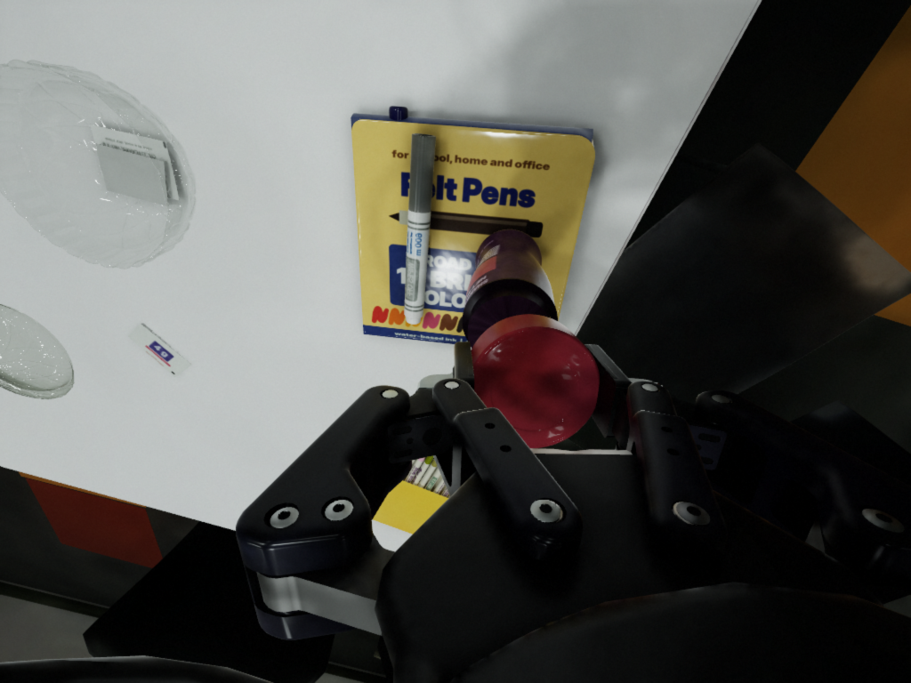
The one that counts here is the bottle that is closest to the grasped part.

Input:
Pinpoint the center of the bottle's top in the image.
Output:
[509, 334]
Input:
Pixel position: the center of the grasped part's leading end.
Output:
[525, 371]
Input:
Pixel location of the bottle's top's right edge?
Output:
[553, 332]
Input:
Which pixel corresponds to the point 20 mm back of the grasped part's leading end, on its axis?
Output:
[534, 391]
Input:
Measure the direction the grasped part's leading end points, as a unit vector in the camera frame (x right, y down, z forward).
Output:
[0.01, -0.29, 0.96]
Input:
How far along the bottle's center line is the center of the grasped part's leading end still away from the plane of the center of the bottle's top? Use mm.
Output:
35 mm
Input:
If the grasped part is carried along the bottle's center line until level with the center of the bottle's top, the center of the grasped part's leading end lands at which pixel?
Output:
[522, 330]
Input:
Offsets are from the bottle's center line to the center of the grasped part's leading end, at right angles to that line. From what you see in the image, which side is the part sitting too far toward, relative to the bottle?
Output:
The right
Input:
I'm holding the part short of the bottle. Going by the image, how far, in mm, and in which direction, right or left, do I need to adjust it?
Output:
6 mm, left
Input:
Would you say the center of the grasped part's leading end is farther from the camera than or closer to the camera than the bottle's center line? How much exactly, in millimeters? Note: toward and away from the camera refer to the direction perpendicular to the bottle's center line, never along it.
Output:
closer, 2 mm
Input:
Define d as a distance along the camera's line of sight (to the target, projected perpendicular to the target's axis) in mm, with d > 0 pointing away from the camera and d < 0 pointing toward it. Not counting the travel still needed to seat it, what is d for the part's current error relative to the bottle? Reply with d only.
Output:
-2
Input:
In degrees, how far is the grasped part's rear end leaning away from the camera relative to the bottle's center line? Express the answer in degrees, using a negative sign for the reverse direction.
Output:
-14
